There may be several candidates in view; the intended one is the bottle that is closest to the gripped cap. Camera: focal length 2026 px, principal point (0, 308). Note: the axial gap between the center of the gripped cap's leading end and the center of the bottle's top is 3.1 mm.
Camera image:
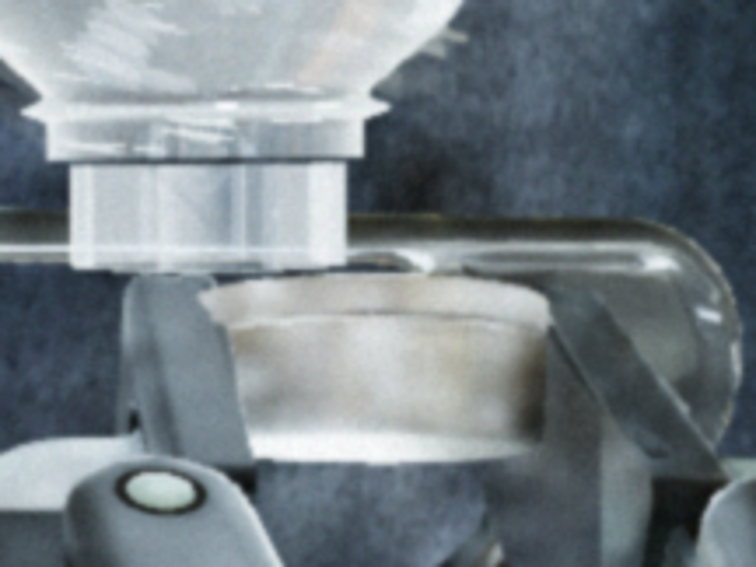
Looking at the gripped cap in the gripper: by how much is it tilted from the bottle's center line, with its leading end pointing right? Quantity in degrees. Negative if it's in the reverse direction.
0

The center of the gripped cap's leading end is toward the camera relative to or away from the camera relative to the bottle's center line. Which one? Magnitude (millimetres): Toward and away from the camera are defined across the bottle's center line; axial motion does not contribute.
Hard to tell from this view: probably between 14 mm toward and 5 mm away. A closer look or another angle would help.

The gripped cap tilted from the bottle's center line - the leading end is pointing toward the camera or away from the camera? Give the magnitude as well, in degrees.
Away, 13°

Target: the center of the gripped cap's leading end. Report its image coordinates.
(365, 302)

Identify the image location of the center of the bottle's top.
(204, 263)

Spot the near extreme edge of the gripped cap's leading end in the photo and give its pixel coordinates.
(373, 272)

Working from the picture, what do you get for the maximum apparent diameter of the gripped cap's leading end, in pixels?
357 px

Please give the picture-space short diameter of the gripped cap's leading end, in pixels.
55 px

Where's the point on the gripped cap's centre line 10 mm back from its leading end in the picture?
(365, 426)

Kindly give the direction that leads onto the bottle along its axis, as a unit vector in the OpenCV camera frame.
[-0.01, -1.00, -0.07]

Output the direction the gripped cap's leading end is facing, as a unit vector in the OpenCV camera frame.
[0.02, -0.99, 0.15]

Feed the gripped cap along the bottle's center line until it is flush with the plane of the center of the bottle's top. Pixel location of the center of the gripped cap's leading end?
(365, 263)

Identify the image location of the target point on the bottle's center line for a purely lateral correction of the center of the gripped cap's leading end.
(204, 302)
